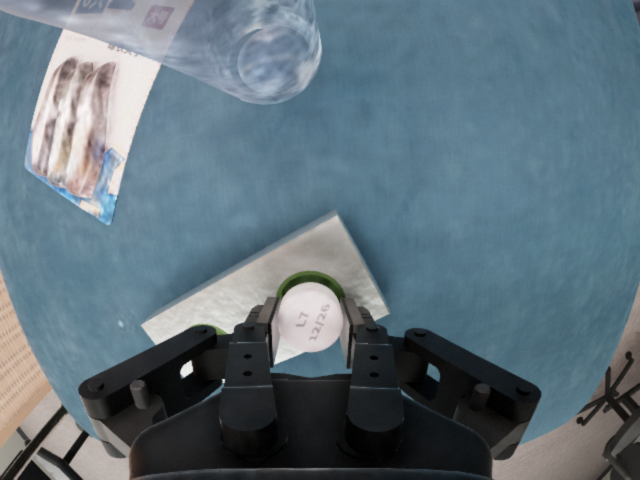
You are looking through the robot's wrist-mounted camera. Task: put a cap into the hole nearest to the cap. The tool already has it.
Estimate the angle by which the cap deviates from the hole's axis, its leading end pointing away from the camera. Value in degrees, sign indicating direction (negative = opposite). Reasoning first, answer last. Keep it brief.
If it were straight, the cap would be seen about 30° from end-on
It's seen about 18° from end-on
Its tail end leans 30 - 18 = 12° closer to the camera, so its leading end points farther from the camera
So: 12
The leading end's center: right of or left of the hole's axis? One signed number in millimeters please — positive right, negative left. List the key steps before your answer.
Leading end at (310, 311), hole at (310, 303)
Gap along the axis ≈ 8.5 mm
Pushed straight in, it lands at (310, 303)
Its miss has a component of 0.3 px right
Scale that way ≈ 1.8 px/mm
Offset = 0.3 / 1.8 = 0.2 mm
So: 0.2
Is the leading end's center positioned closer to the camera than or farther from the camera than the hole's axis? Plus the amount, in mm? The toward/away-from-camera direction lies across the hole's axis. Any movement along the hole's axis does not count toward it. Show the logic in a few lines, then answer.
Leading end at (310, 311), hole at (310, 303)
Gap along the axis ≈ 8.5 mm
Pushed straight in, it lands at (310, 303)
Its miss has a component of 0.5 px farther from the camera
Scale that way ≈ 1.57 px/mm
Offset = 0.5 / 1.57 = 0.3 mm
So: 0.3 mm farther
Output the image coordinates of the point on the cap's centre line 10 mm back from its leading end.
(310, 317)
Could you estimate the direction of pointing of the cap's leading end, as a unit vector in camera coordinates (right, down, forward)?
[-0.05, -0.06, 1.00]
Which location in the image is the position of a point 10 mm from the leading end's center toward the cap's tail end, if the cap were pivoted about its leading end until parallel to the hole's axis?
(309, 321)
